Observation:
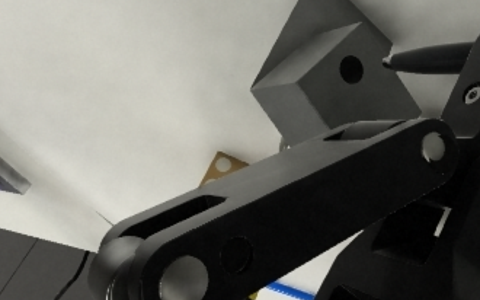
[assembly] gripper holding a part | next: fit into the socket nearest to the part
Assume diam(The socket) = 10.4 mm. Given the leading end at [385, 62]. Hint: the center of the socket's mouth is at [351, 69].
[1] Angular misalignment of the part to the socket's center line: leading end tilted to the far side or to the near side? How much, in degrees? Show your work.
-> If it were straight, the part would be seen about 38° from end-on
It's seen about 35° from end-on
Its tail end leans 38 - 35 = 3° to the near side, so its leading end points to the far side
Final answer: far side, 3°
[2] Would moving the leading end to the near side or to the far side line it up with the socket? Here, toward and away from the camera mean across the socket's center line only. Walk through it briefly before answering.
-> Leading end at [385, 62], socket at [351, 69]
Gap along the axis ≈ 22.8 mm
Pushed straight in, it lands at [347, 69]
Its miss has a component of 4.0 px to the near side
Scale that way ≈ 2.27 px/mm
Offset = 4.0 / 2.27 = 1.8 mm
Final answer: far side
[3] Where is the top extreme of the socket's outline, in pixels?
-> [348, 55]
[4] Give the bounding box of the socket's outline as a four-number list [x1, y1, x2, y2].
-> [339, 55, 363, 84]
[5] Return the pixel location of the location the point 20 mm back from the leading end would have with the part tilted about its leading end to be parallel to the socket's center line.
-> [425, 55]
